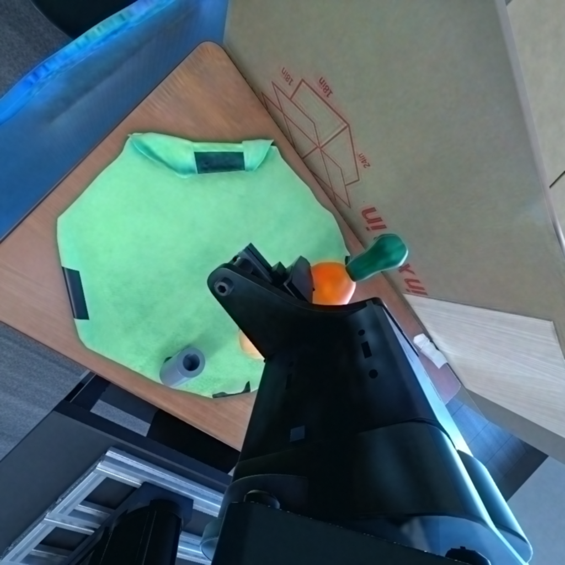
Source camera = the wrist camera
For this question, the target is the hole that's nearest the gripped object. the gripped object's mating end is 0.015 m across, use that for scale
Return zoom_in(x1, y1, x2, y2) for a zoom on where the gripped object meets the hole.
zoom_in(120, 300, 250, 430)
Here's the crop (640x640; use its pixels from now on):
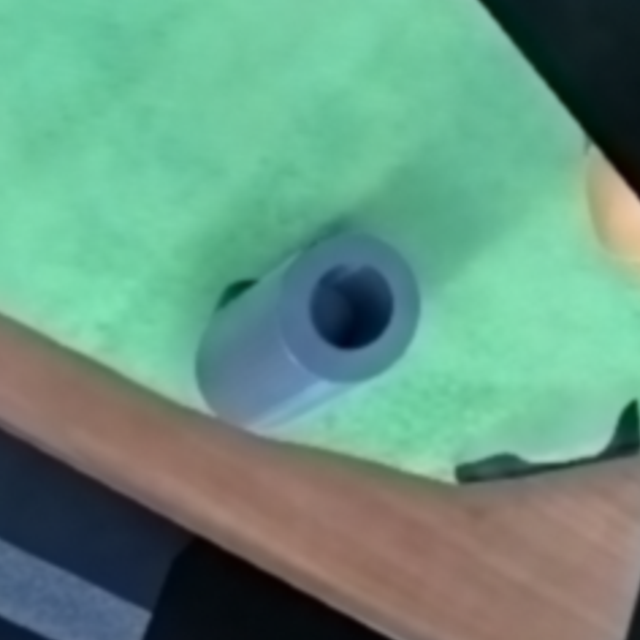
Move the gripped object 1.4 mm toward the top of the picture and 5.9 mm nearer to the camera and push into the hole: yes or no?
No. That move goes the wrong way. Move the gripped object 1.4 mm toward the top of the picture and 5.9 mm further from the camera. Then guide it straight in.
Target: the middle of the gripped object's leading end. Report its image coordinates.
[611, 157]
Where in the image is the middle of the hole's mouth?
[352, 304]
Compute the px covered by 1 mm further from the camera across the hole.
4.7
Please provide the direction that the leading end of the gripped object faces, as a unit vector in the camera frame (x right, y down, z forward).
[-0.71, 0.49, 0.51]
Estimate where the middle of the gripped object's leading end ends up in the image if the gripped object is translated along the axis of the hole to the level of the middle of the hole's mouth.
[331, 325]
